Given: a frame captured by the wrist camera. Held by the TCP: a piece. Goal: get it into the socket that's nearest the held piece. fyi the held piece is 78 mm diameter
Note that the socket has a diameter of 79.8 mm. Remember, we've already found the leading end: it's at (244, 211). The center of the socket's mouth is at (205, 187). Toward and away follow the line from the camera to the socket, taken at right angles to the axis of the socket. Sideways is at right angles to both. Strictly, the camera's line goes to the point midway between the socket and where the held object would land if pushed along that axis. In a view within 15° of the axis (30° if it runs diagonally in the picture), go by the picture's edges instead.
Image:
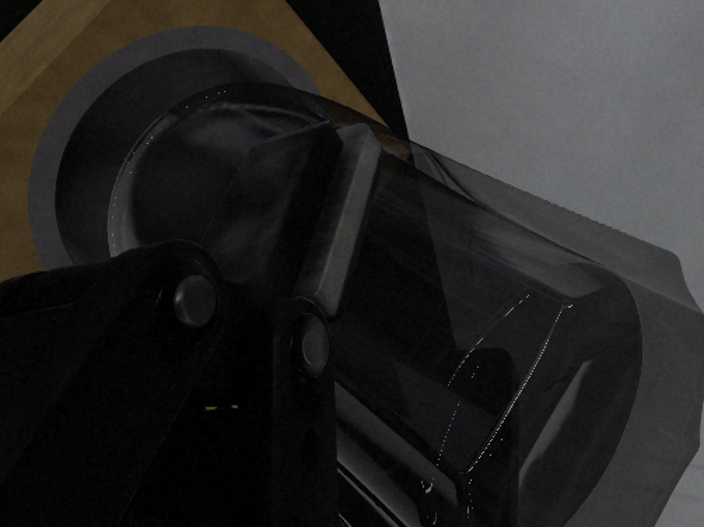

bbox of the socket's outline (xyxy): [55, 48, 320, 313]
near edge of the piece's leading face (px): (140, 133)
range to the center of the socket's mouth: 17.9 cm
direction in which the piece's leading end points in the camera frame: [-0.56, -0.21, 0.80]
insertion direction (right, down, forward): [-0.59, -0.26, 0.77]
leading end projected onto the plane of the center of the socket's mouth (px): (237, 206)
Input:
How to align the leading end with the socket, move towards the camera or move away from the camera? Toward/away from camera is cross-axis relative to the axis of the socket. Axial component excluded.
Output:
towards
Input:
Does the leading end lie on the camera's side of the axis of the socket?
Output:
no
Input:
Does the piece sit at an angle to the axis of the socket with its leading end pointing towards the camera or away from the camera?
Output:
away
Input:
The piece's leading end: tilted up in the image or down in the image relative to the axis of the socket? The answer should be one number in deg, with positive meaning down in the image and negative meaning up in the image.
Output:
1
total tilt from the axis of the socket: 4 degrees
